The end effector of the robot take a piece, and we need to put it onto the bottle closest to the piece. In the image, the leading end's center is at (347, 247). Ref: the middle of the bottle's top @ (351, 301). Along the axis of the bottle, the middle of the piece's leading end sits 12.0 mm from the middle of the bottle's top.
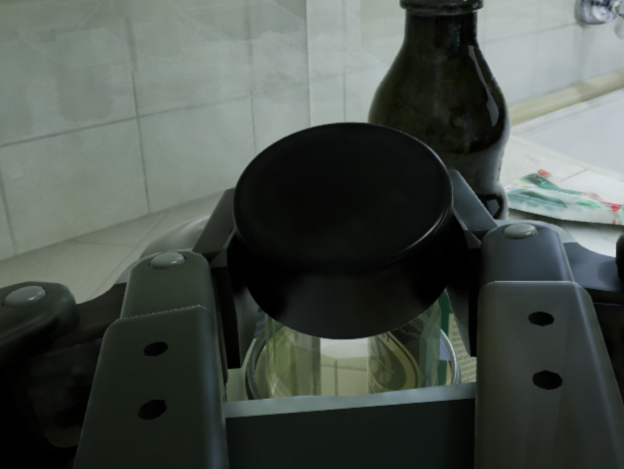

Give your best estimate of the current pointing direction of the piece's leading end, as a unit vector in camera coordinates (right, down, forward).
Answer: [0.08, 0.85, 0.53]
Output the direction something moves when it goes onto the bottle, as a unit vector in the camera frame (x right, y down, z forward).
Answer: [0.02, 0.96, 0.28]
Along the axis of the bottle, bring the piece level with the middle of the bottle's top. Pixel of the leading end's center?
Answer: (348, 300)
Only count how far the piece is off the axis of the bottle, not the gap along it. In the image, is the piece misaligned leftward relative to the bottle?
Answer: Yes
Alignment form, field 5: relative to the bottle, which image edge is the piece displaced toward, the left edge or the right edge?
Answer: Left edge
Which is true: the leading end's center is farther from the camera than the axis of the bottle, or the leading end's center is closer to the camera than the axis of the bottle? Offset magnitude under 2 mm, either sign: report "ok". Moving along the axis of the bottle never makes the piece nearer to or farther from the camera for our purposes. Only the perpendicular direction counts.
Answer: ok
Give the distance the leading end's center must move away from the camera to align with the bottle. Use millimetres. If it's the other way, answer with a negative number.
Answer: -0.1
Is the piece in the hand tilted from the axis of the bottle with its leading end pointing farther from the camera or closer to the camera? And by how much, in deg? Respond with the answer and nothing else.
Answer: Farther, 15°
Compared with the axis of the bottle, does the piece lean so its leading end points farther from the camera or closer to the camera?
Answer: Farther
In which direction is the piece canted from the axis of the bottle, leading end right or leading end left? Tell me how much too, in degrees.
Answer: Right, 3°
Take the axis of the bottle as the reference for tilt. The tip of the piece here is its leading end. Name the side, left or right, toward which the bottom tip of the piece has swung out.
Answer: right
